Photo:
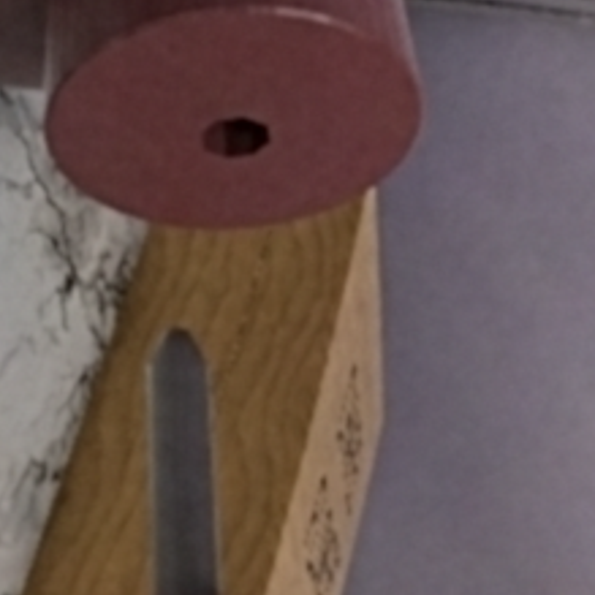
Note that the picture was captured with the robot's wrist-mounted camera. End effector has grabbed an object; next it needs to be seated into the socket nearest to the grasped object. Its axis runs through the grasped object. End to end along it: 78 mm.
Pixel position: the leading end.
(177, 332)
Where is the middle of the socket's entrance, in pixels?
(235, 138)
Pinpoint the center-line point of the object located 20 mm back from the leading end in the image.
(183, 485)
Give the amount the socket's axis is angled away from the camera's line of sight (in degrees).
56 degrees
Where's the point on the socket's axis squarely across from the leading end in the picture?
(249, 336)
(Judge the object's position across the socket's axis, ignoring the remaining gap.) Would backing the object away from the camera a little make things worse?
No
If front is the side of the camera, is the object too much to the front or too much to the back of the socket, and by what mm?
Too much to the front, 3 mm.
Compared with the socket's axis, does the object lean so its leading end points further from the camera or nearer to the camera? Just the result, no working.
Further
